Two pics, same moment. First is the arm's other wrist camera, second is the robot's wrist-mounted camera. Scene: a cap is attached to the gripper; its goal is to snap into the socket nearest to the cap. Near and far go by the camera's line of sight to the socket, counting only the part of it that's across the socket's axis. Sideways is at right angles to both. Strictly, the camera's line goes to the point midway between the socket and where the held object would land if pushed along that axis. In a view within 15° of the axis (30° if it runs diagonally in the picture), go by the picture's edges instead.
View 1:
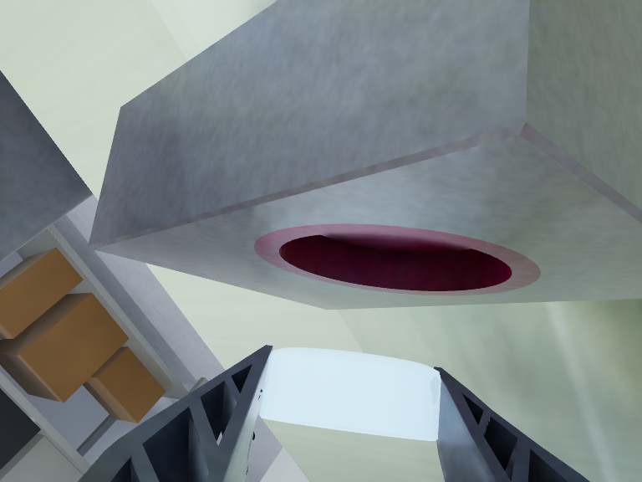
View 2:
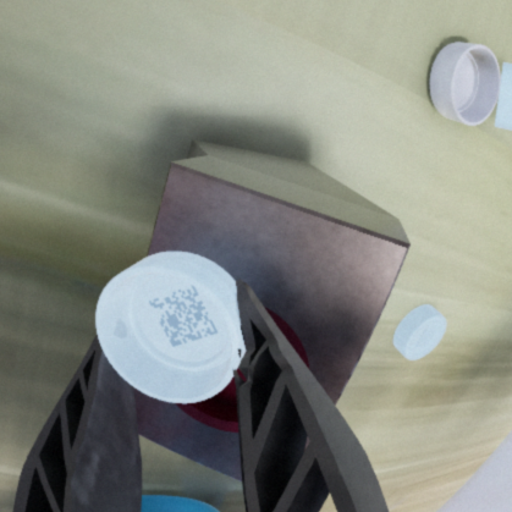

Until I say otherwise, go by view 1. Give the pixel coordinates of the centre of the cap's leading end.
[354, 359]
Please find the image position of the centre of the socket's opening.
[392, 266]
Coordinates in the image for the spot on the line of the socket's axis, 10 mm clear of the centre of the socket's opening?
[386, 329]
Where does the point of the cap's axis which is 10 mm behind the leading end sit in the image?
[348, 414]
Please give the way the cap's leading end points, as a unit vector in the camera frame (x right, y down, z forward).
[0.12, -0.95, 0.28]
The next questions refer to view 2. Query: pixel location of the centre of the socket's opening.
[227, 369]
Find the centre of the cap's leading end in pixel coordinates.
[184, 315]
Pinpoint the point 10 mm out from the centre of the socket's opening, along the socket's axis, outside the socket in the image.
[216, 388]
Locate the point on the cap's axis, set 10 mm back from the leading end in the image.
[167, 334]
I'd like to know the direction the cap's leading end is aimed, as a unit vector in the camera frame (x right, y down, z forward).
[0.35, -0.11, 0.93]
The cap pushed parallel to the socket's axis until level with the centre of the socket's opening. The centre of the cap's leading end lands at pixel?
[204, 295]
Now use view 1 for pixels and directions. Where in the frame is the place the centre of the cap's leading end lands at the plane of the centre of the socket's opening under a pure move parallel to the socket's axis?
[362, 289]
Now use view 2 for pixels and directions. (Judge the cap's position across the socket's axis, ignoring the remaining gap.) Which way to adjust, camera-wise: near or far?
Far.
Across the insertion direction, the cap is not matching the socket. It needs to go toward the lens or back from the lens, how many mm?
Back from the lens, 14.7 mm.
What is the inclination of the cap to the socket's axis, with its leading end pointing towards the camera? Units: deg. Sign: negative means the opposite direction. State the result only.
0.6
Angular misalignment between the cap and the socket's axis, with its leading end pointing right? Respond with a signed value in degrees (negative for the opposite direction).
-1.1
